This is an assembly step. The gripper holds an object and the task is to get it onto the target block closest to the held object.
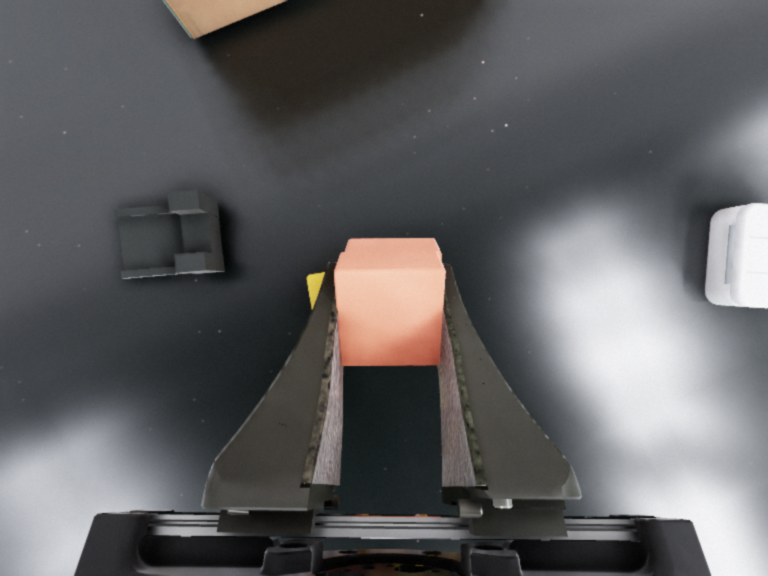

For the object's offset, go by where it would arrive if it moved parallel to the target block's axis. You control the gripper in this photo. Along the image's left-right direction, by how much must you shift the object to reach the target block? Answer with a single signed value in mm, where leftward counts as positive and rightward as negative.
+14.8 mm
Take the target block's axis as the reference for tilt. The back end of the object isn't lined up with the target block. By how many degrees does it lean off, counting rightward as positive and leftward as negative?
-4°
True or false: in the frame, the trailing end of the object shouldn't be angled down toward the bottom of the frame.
True
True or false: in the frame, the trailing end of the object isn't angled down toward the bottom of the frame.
False
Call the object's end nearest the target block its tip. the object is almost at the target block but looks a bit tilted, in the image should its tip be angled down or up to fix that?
its tip should be angled down.
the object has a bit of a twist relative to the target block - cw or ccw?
cw
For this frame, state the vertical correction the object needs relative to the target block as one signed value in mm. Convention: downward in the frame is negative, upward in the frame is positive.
-11.9 mm
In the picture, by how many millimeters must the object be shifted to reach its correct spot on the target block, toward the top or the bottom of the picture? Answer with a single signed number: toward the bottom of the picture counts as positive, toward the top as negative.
+11.9 mm
